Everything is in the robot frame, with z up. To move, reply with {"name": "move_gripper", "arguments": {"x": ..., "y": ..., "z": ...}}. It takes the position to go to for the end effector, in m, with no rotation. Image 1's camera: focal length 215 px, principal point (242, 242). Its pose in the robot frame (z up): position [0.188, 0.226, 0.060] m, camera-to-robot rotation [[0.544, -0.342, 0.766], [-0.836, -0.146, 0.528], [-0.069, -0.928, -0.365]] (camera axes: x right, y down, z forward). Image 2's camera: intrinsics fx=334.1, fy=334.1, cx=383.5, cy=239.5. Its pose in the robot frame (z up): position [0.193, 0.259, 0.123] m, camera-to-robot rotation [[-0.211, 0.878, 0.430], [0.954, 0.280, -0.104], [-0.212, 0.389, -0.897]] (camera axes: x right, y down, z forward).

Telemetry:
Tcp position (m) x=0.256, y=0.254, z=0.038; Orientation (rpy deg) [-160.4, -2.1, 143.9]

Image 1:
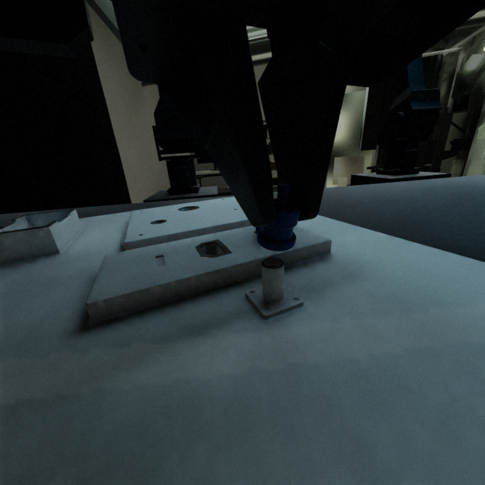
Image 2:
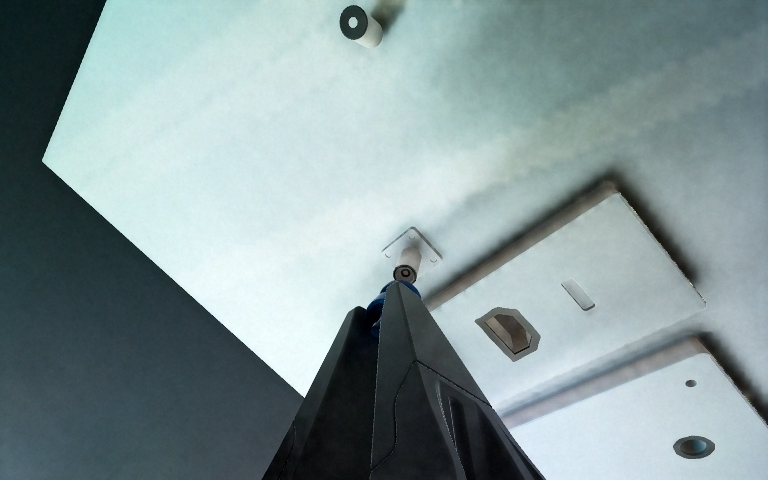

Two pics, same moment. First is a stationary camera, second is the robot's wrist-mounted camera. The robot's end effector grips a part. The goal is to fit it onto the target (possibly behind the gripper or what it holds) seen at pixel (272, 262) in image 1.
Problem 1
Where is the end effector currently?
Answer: x=0.256, y=0.254, z=0.038
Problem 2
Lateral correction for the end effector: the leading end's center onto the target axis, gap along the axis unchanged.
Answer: {"name": "move_gripper", "arguments": {"x": 0.250, "y": 0.253, "z": 0.038}}
